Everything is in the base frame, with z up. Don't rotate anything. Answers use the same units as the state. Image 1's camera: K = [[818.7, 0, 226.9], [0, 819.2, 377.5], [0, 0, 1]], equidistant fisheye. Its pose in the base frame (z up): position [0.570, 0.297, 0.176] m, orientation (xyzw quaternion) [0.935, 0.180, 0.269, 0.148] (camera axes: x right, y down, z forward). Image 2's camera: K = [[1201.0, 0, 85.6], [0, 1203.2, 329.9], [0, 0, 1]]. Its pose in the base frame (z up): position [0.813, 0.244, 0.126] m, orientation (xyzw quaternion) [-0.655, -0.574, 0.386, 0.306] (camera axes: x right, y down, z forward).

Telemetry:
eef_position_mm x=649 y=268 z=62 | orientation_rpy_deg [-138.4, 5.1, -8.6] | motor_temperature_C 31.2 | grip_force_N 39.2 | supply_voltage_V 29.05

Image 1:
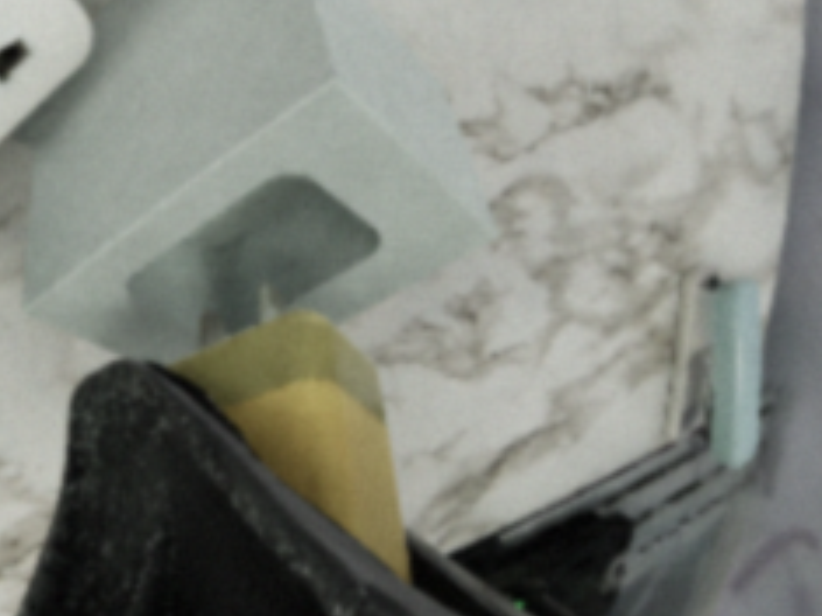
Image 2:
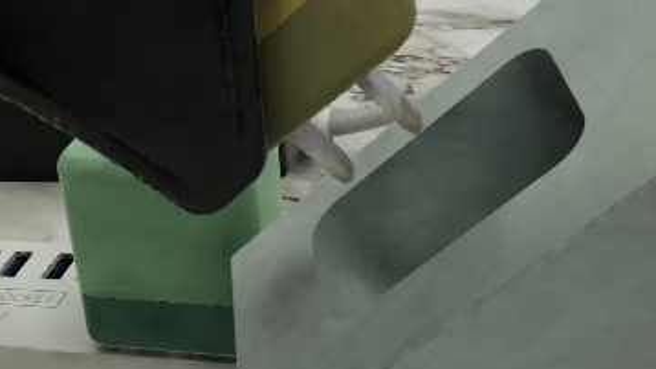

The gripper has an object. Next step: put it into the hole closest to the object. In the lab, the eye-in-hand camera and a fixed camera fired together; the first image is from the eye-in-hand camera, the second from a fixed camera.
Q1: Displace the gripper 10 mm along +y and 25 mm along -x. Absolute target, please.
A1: x=624 y=278 z=62
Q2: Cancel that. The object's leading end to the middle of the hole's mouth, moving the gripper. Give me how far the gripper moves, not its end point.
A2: x=3 y=6 z=-5
